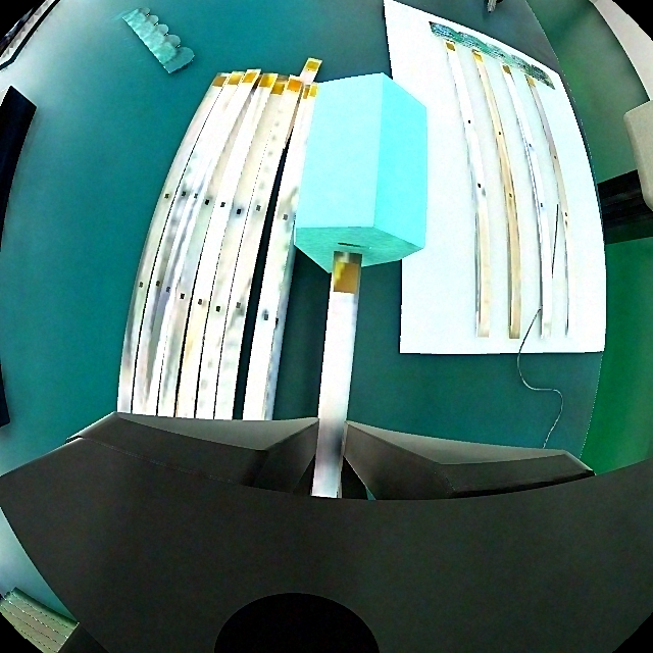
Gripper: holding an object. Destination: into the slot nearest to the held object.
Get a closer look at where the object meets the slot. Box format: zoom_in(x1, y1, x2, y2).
zoom_in(300, 230, 410, 340)
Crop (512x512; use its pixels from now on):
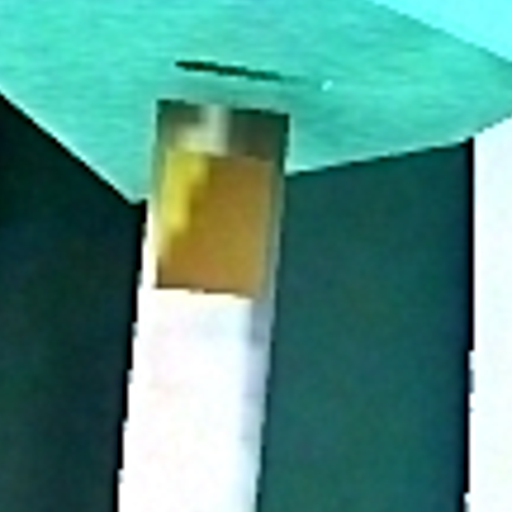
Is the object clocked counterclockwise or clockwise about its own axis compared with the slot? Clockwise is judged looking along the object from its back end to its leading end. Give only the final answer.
Counterclockwise
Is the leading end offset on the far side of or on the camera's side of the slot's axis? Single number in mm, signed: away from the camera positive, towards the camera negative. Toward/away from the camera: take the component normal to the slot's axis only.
+5.9
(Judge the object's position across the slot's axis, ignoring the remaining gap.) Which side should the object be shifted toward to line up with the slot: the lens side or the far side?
the lens side
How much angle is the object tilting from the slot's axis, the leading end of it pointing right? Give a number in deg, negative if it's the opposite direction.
-1.0
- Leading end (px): [223, 108]
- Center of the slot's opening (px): [254, 74]
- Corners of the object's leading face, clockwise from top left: [158, 99], [290, 113], [287, 117], [157, 103]
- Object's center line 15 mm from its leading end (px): [204, 324]
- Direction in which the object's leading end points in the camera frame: [0.10, -1.00, 0.00]
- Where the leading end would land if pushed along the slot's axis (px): [225, 92]
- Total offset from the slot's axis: 6.1 mm
